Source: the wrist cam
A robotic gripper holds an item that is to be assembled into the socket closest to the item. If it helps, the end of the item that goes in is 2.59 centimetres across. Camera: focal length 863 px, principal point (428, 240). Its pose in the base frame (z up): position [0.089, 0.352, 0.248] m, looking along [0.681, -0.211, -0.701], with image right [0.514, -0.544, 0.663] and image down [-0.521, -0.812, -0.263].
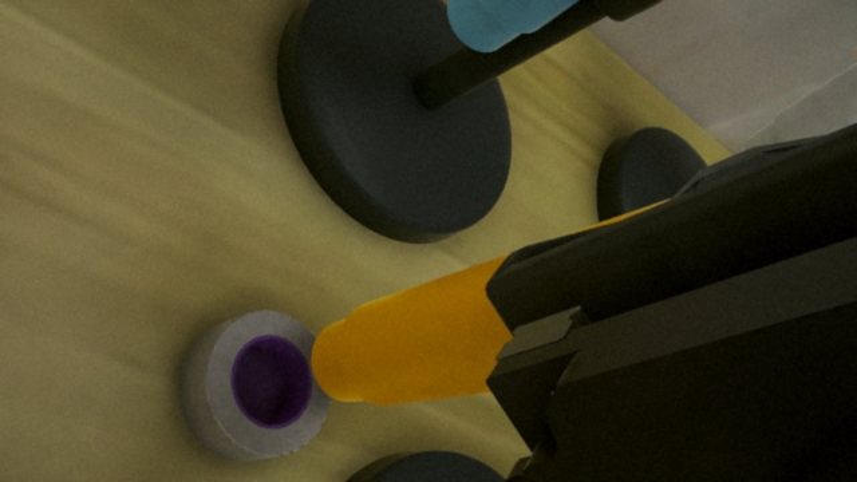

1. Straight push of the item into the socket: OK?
Not yet. Tilt the item's back end 2° away from the camera, pivoting on its leading end. Shift the item 15.5 mm towards the camera. Then guide it straight in.

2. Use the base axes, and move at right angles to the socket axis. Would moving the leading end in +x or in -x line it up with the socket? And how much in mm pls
-x, 13.9 mm

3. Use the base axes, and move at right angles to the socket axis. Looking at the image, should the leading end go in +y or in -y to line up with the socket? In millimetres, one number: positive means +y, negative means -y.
6.8

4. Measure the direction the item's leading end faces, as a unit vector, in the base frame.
[0.04, 0.00, -1.00]

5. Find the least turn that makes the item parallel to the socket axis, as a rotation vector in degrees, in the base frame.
[0, 2, 0]
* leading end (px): (343, 361)
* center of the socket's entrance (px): (272, 381)
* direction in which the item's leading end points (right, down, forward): [-0.64, 0.24, 0.73]
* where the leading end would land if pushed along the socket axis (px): (312, 370)
